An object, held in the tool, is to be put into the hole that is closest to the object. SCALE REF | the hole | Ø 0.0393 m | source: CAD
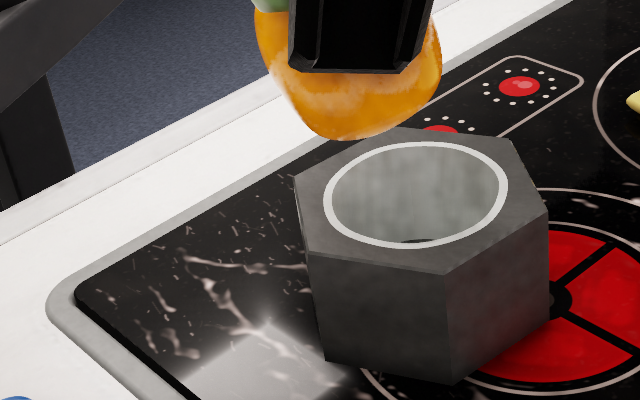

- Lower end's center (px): [378, 105]
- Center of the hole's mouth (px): [414, 191]
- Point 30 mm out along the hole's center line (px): [403, 78]
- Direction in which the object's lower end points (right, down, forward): [0.39, 0.77, 0.51]
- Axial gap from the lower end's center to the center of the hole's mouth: 18 mm
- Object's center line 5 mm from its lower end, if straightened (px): [376, 86]

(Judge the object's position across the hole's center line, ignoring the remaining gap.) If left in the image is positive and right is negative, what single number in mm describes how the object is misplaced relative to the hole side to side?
+6 mm

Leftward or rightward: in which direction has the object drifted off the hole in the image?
Leftward

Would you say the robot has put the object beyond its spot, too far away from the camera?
Yes

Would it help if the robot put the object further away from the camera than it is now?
No

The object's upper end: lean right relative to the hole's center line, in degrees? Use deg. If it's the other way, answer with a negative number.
-16

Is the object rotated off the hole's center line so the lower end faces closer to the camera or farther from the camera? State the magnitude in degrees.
1 deg closer

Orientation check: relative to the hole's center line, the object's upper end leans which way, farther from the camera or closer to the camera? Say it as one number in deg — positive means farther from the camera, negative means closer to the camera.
+1
